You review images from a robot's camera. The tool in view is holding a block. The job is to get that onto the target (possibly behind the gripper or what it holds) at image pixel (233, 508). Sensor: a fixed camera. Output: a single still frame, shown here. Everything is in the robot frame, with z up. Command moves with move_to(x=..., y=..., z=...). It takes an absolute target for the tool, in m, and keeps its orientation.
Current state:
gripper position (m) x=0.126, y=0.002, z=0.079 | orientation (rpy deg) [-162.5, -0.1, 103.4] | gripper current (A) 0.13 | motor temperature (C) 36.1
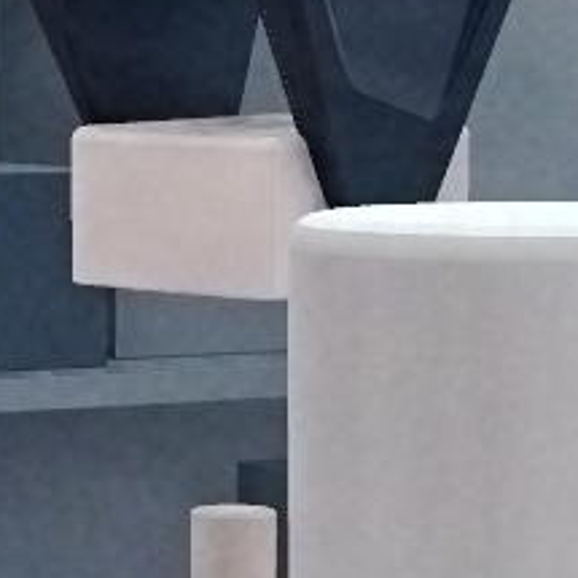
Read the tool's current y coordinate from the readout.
0.002 m
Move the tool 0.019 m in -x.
move_to(x=0.107, y=0.002, z=0.079)
